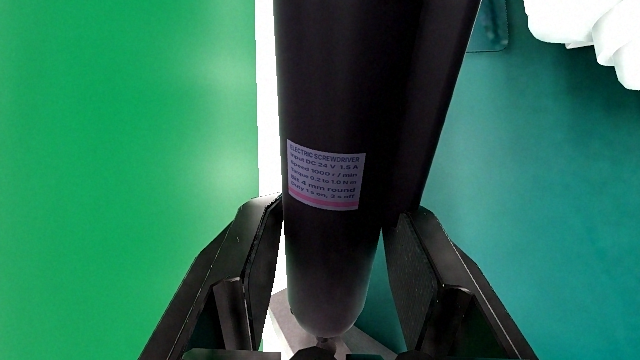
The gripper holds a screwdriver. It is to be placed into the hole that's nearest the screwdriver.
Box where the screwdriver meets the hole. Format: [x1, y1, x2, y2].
[260, 260, 360, 360]
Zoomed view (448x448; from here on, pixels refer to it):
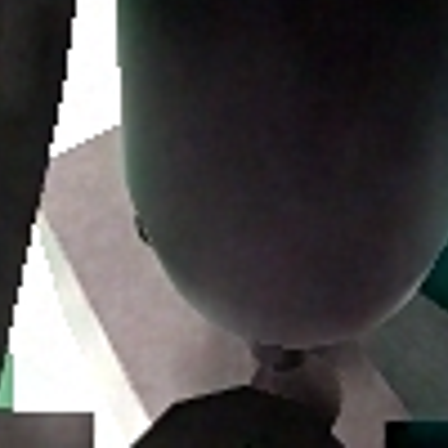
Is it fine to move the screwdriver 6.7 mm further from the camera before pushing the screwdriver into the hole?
No. That move goes the wrong way. Tilt the screwdriver's back end 8° to the left and 9° further from the camera, pivoting on its leading end. Shift the screwdriver 6.7 mm nearer to the camera. Then push it straight in.
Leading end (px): x=281, y=333
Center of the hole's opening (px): x=294, y=397
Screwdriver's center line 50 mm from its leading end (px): x=305, y=50
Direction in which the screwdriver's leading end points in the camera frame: [-0.04, 0.83, 0.56]
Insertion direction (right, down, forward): [0.12, 0.89, 0.44]
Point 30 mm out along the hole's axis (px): x=260, y=208
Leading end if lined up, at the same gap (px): x=292, y=390
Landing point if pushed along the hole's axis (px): x=282, y=341
